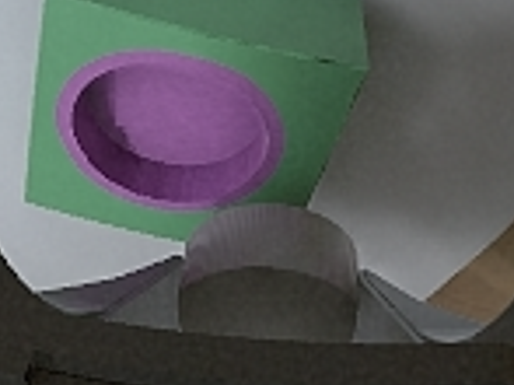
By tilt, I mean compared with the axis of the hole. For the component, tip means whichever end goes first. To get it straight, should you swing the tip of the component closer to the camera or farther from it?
closer

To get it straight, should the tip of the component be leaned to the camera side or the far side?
Lean it 4.9° to the camera side.

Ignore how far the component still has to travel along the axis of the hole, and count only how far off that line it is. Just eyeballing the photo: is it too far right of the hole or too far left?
It's too far right.

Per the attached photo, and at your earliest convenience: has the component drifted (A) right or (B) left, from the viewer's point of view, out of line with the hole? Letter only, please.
A

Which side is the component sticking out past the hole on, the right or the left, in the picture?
right

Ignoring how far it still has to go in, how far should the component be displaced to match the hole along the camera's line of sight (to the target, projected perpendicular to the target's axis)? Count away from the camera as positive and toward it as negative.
-26.3 mm

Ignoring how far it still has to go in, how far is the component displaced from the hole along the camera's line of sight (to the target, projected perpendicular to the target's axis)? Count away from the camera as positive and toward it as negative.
+26.3 mm

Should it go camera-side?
Yes.
